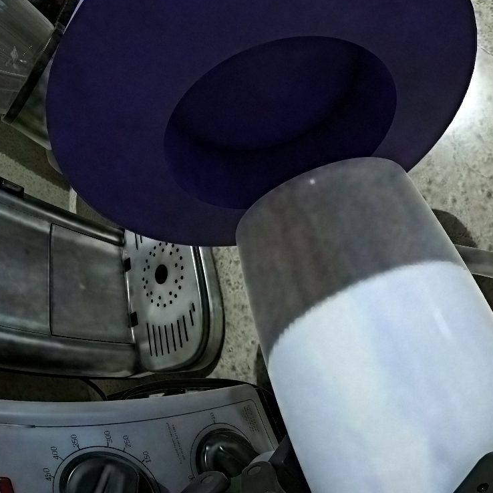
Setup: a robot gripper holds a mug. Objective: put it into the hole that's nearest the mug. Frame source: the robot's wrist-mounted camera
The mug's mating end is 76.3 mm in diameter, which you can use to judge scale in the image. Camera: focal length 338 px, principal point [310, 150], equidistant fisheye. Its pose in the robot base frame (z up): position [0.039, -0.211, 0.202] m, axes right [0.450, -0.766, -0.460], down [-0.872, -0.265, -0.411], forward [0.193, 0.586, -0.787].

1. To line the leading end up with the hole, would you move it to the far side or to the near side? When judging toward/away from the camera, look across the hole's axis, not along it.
near side
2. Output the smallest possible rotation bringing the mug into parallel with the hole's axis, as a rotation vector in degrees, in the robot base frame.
[-3, 3, 1]
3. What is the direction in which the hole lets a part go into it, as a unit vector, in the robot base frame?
[0.62, 0.79, 0.00]
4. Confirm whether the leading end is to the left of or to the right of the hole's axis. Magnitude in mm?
2.4 mm right
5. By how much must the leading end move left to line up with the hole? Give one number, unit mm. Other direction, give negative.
+2.4
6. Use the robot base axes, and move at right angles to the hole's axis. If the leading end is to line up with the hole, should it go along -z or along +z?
+z
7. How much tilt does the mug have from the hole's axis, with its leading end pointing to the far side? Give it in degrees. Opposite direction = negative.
-5
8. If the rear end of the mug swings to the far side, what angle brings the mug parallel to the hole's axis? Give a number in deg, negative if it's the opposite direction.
-5
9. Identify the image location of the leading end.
[320, 206]
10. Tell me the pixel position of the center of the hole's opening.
[287, 142]
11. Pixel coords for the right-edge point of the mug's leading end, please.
[398, 173]
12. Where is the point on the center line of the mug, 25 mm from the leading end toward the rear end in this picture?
[344, 263]
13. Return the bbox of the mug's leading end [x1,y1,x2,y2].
[236, 153, 398, 244]
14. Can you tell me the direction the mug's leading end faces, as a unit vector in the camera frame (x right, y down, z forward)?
[-0.34, -0.78, 0.51]
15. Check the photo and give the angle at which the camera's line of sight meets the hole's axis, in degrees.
52
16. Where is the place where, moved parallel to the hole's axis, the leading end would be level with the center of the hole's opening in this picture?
[313, 188]
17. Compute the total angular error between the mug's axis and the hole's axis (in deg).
5
